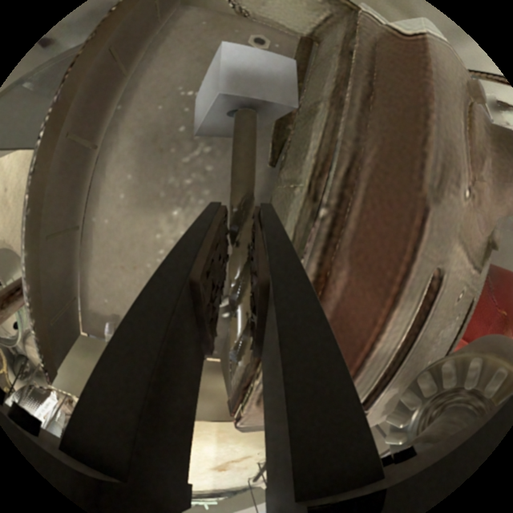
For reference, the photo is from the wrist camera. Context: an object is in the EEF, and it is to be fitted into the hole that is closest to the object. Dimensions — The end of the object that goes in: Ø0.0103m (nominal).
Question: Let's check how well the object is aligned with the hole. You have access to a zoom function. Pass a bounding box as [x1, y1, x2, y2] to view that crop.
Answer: [140, 50, 280, 190]
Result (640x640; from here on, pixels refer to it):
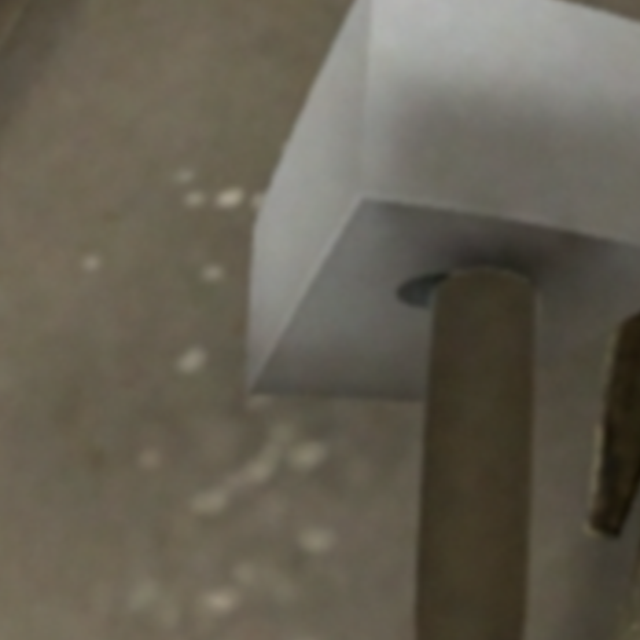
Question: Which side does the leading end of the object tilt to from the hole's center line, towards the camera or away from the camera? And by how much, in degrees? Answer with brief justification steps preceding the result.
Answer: If it were straight, the object would be seen about 67° from end-on
It's seen about 60° from end-on
Its back end leans 67 - 60 = 7° towards the camera, so its leading end points away from the camera
So: Away, 7°
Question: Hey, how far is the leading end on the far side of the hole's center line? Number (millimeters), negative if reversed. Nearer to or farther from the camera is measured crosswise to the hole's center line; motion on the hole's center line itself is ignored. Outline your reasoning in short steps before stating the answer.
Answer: Leading end at [486, 289], hole at [450, 293]
Gap along the axis ≈ 1.9 mm
Pushed straight in, it lands at [486, 273]
Its miss has a component of 19.8 px towards the camera
Scale that way ≈ 3.65 px/mm
Offset = 19.8 / 3.65 = 5.4 mm
So: -5.4
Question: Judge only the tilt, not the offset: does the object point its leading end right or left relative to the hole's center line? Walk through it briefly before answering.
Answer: Leading end at [486, 289]
30 mm back along its center line: [472, 573]
If it were straight, that would be at [484, 580]
The difference has a component of 12.9 px left
At about 10.85 px/mm, that's 12.9 / 10.85 = 1.2 mm
Its back end leans asin(1.2 / 30) = 2° that way, so its leading end points right
So: Right
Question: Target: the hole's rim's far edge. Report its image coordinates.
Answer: [450, 311]
